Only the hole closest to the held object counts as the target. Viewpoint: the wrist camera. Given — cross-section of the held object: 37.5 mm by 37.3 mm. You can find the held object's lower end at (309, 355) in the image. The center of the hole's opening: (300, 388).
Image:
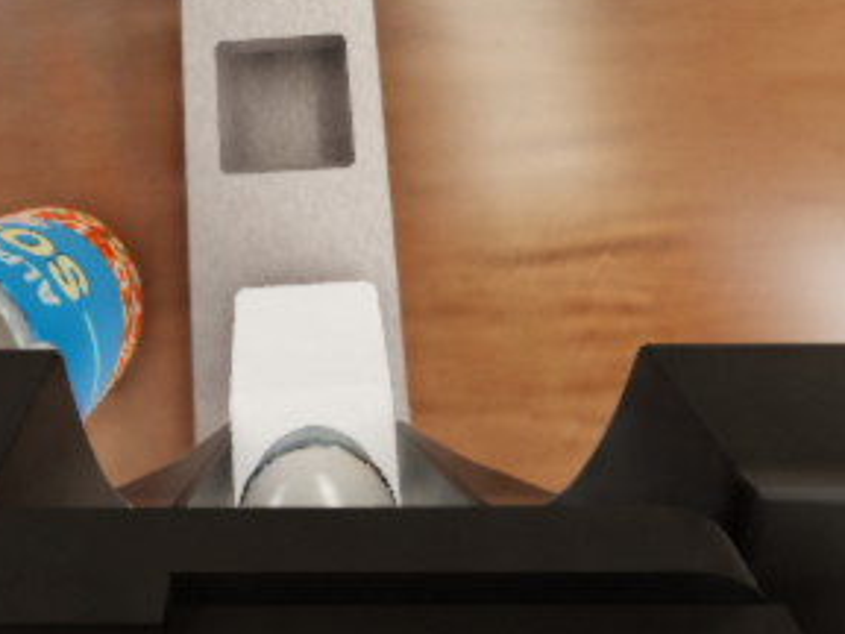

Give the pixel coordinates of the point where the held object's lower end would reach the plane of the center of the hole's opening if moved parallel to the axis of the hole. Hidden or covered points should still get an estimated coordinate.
(310, 351)
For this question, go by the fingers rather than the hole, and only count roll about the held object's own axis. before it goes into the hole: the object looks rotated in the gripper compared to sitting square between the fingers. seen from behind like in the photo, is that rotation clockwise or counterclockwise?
counterclockwise
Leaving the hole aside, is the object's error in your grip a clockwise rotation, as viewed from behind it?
No
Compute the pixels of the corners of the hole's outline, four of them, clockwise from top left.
(225, 315), (367, 308), (379, 465), (232, 471)
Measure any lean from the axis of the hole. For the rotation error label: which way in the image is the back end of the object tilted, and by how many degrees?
Right, 2°
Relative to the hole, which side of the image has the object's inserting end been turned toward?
Left
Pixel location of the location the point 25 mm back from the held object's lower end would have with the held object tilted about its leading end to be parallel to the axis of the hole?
(308, 394)
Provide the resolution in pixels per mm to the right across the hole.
3.7
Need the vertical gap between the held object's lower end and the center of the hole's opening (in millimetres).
3 mm
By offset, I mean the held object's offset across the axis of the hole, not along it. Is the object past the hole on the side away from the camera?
No
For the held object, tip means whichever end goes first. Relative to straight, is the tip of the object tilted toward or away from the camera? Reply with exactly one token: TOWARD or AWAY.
TOWARD
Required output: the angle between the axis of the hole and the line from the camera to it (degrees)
20°
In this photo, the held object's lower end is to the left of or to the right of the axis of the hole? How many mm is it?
Right, 2 mm
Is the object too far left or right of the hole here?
right
